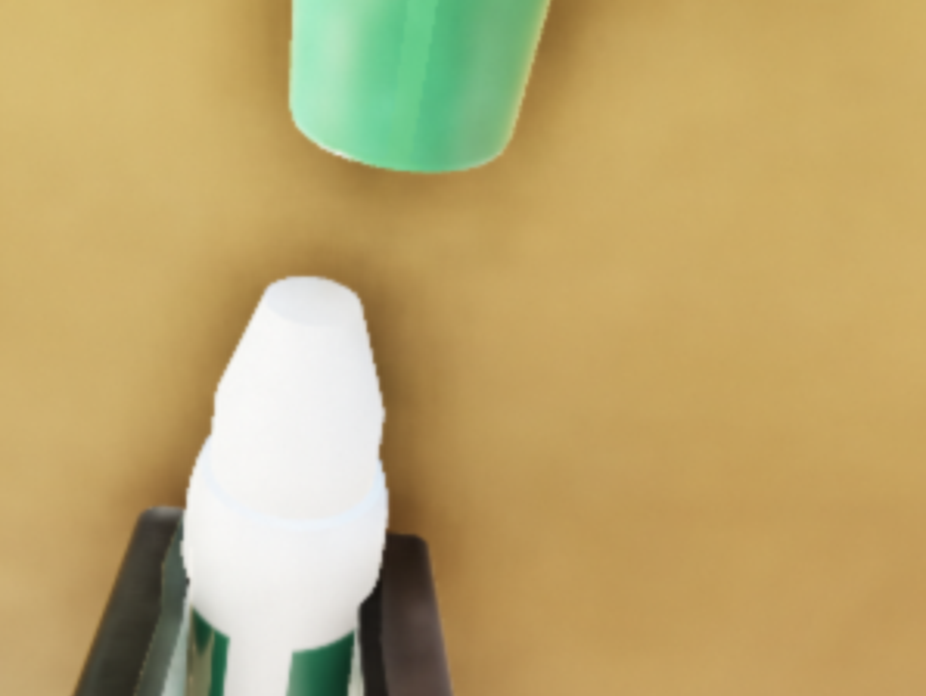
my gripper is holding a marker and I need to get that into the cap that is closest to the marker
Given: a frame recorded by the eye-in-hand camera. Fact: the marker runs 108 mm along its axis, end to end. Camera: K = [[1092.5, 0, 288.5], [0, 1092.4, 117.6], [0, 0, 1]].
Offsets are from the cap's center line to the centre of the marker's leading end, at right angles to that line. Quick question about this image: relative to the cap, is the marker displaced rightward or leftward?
It's displaced leftward.
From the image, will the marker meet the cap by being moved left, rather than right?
No
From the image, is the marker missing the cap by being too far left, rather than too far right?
Yes
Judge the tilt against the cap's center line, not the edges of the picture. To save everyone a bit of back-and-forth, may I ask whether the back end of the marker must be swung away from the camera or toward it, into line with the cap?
Away
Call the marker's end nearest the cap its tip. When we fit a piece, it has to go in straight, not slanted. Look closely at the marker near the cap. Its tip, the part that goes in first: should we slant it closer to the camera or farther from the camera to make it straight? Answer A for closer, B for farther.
A
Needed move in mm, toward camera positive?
2.3 mm
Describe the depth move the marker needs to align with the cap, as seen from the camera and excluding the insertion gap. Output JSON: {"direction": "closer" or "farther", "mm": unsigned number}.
{"direction": "closer", "mm": 2.3}
